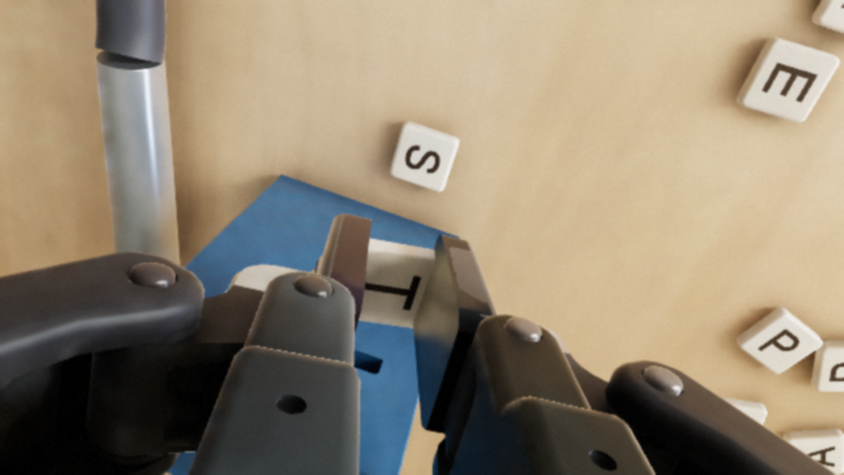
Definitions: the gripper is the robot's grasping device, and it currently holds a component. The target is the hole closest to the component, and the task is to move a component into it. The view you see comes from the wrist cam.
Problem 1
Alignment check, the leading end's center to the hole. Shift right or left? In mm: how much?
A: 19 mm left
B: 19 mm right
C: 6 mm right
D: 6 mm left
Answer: D
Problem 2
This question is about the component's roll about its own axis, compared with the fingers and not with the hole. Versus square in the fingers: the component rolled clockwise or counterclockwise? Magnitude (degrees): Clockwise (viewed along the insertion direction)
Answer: Counterclockwise, 7°
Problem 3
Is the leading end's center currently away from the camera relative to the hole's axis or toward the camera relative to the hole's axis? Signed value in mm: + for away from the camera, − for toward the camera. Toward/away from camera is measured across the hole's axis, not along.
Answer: -4
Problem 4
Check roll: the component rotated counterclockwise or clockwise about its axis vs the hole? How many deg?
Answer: Counterclockwise, 17°
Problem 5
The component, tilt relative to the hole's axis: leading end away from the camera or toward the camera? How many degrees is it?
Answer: 0°
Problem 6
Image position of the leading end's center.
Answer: [378, 319]
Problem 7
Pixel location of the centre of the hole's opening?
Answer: [340, 353]
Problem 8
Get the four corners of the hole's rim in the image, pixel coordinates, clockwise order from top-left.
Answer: [304, 331], [383, 360], [377, 375], [295, 346]
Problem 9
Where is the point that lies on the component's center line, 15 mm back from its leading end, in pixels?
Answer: [395, 263]
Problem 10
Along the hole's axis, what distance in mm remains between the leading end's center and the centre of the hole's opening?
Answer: 16 mm
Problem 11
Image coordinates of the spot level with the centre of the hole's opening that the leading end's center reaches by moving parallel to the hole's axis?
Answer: [360, 371]
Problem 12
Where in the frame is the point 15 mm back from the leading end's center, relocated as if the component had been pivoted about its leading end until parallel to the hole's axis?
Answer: [396, 264]
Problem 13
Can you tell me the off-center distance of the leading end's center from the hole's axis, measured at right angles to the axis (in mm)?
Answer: 7 mm
